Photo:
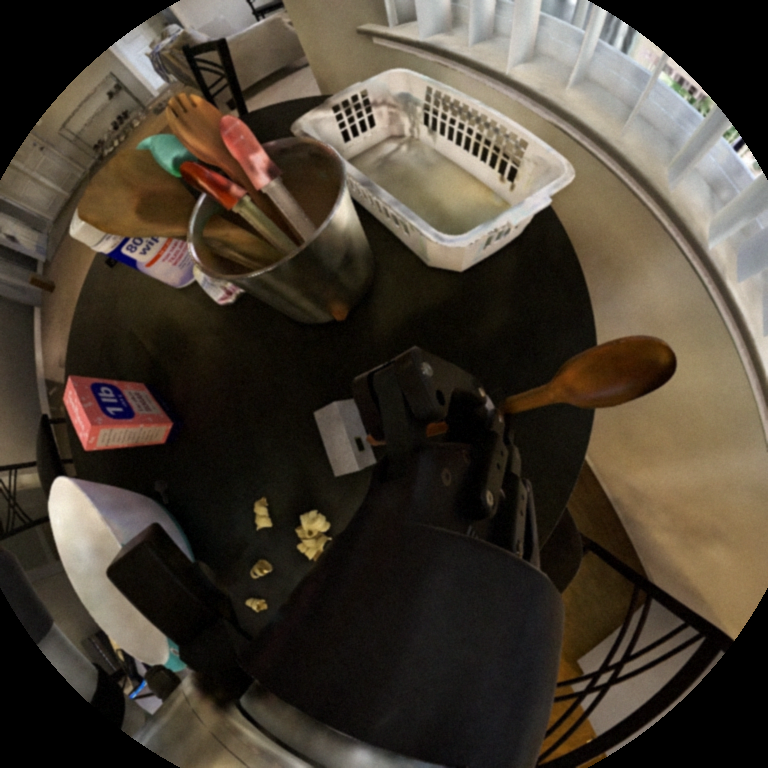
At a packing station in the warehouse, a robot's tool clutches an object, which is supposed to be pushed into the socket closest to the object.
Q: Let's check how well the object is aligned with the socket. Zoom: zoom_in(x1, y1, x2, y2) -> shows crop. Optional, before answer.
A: zoom_in(310, 390, 410, 490)
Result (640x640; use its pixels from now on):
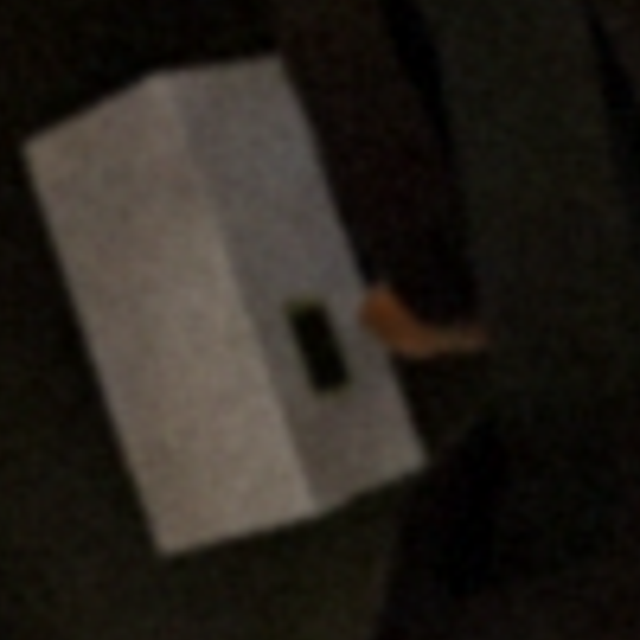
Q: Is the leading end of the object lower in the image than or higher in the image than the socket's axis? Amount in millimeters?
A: Higher, 0.4 mm
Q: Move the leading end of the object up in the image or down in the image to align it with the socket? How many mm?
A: Down, 0.4 mm
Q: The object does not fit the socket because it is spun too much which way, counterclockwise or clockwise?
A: counterclockwise
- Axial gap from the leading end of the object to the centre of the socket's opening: 12.1 mm
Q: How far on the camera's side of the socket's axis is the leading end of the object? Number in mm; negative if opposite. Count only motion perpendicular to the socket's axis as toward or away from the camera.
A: -0.2
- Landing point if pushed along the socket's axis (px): (318, 343)
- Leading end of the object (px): (380, 321)
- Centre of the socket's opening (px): (318, 346)
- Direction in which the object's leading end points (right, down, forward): [-0.66, 0.28, 0.70]
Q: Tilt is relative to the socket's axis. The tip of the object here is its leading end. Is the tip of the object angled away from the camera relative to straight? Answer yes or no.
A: yes
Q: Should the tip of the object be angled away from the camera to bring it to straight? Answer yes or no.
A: no
